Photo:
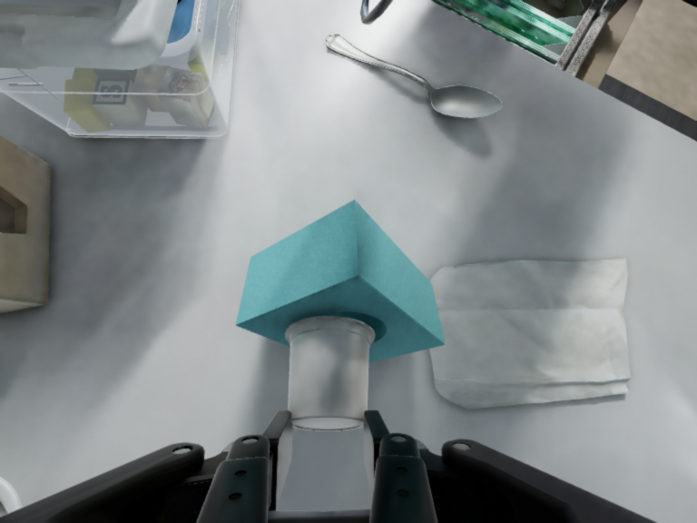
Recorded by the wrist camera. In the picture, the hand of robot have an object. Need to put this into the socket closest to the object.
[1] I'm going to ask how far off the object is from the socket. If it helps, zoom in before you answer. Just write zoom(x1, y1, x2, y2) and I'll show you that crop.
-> zoom(190, 230, 430, 470)
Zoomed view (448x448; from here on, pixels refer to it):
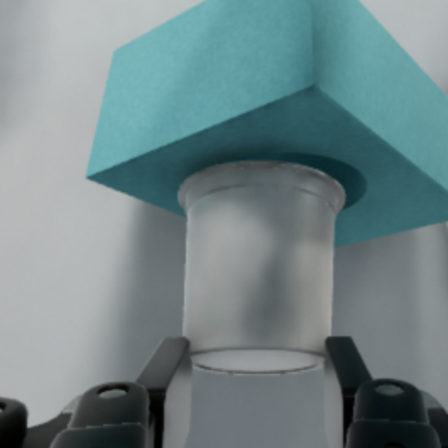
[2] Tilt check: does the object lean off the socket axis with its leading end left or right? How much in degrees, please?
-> Right, 1°
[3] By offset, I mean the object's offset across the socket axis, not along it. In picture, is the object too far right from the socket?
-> No
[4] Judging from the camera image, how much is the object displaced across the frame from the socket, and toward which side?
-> 5.9 mm toward the left
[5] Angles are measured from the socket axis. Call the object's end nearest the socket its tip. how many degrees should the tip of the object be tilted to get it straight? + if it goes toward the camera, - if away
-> +2°
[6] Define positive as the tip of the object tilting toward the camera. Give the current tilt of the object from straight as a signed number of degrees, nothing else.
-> -2
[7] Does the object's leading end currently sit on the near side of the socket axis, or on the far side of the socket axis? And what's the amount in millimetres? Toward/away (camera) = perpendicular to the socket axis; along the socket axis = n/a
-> Near side, 3.8 mm
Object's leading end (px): (262,199)
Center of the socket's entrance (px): (281,191)
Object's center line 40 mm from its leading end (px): (257,346)
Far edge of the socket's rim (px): (280,221)
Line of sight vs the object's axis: 66°
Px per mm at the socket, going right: 3.2
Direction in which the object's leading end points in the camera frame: [-0.01, -0.78, 0.62]
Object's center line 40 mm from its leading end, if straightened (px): (259,346)
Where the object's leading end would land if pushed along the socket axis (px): (262,186)
